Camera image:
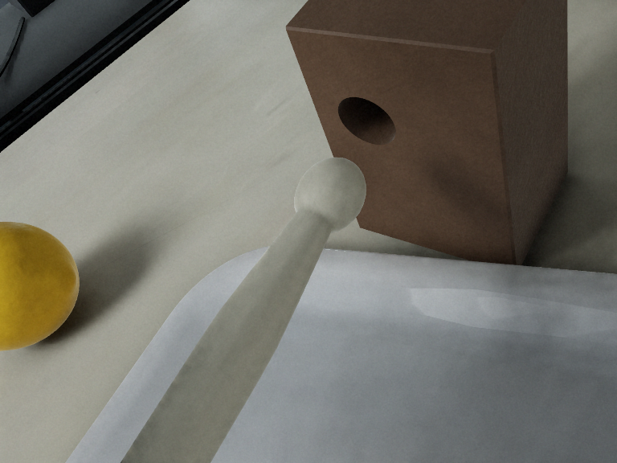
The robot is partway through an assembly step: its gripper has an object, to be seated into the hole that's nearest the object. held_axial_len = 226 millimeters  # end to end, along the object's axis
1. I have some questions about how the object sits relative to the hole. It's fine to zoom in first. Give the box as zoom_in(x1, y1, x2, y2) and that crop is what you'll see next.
zoom_in(180, 90, 470, 380)
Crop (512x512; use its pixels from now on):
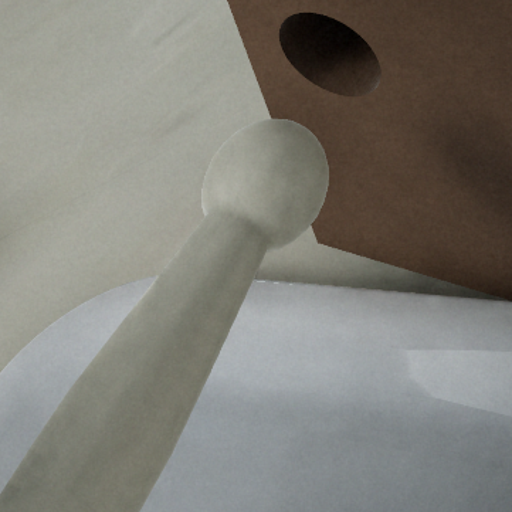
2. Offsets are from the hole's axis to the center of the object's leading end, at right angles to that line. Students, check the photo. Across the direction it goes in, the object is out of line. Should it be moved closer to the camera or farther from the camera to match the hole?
Farther
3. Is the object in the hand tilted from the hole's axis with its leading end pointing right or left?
left
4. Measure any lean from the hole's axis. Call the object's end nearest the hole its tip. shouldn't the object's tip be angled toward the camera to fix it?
no
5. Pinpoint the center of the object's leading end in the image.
(299, 130)
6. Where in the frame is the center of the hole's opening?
(329, 55)
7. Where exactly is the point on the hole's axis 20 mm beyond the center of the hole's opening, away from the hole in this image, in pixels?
(255, 158)
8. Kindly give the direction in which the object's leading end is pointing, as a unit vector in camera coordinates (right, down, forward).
[0.48, -0.79, 0.39]
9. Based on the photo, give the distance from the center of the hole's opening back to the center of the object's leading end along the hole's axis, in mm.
14.9 mm
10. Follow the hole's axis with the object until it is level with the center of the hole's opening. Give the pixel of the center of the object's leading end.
(353, 53)
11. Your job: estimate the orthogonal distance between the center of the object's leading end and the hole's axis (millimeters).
4.4 mm
